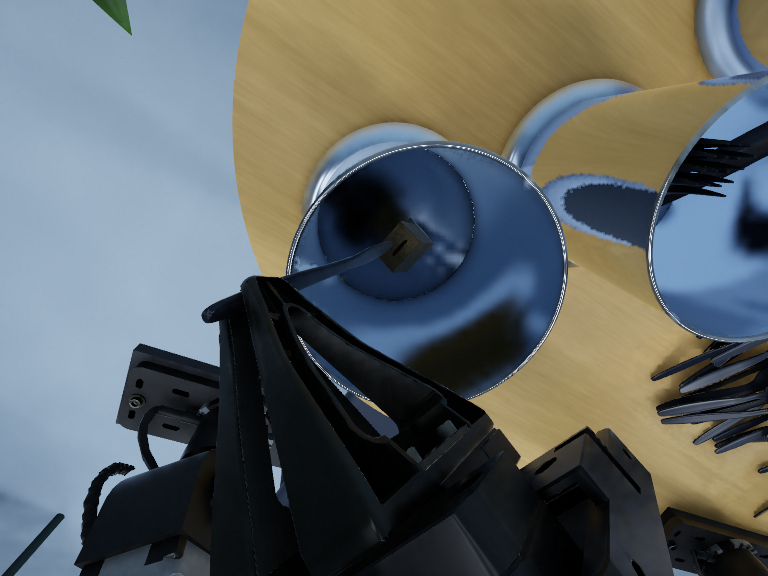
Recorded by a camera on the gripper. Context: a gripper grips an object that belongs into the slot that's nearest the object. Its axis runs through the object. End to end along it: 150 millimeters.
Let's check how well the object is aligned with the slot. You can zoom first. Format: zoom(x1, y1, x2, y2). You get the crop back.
zoom(320, 200, 430, 310)
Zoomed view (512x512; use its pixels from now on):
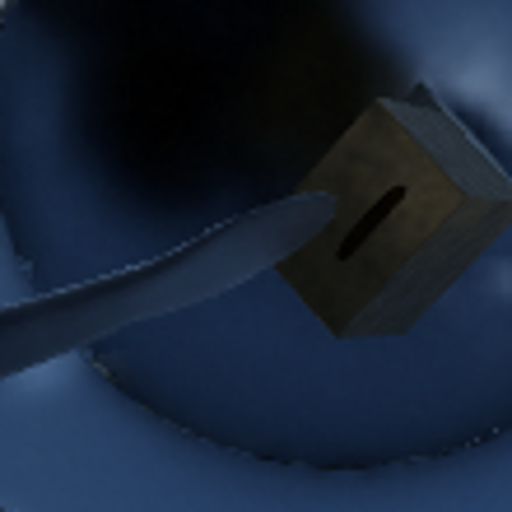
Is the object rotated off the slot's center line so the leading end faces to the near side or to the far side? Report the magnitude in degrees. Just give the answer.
far side, 8.1 degrees
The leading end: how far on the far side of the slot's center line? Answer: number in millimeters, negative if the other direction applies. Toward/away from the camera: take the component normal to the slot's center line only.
-2
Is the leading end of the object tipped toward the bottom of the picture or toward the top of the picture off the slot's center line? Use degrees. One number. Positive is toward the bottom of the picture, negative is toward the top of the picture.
-7.7
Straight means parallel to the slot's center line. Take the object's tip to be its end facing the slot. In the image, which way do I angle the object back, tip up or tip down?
Tip down
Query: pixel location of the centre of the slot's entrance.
(370, 221)
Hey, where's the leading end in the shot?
(322, 221)
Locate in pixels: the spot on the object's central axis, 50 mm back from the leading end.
(175, 273)
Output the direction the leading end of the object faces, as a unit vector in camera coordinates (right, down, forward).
[0.33, -0.21, 0.92]
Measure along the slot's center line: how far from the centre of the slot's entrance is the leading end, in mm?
19 mm
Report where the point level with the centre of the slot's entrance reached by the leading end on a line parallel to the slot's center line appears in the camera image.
(380, 225)
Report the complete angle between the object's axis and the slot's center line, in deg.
11.2 degrees
